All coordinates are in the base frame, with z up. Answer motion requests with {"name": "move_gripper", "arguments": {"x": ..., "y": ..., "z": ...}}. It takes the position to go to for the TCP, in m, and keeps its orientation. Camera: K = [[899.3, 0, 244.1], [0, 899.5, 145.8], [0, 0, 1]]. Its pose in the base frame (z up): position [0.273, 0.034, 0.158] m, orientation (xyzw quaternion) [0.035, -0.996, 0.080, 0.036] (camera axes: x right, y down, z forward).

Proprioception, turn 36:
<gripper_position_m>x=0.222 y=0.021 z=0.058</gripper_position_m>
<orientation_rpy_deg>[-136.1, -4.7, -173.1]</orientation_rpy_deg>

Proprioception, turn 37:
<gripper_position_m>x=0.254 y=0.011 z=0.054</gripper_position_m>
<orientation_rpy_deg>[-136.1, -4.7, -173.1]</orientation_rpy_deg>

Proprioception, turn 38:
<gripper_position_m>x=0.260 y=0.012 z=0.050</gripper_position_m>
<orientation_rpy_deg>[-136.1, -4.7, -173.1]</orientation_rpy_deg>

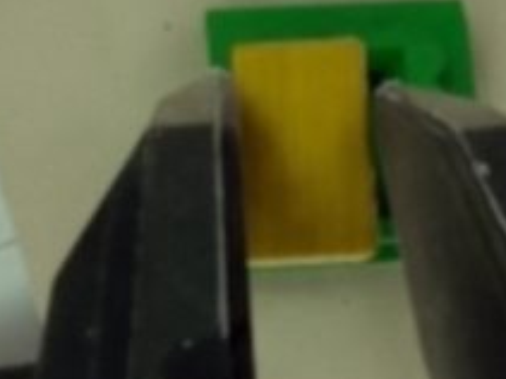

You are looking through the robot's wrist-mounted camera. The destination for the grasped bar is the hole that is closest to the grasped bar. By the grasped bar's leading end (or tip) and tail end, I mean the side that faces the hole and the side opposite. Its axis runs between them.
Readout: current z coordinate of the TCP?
0.050
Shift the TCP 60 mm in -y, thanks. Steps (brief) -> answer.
Now at x=0.260 y=0.012 z=0.050
Move by x=0.000 y=-0.060 z=0.000
x: 0.260 + 0.000 = 0.260
y: 0.012 - 0.060 = -0.048
z: 0.050 + 0.000 = 0.050
Answer: {"name": "move_gripper", "arguments": {"x": 0.260, "y": -0.048, "z": 0.050}}
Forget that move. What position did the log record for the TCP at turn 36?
x=0.222 y=0.021 z=0.058
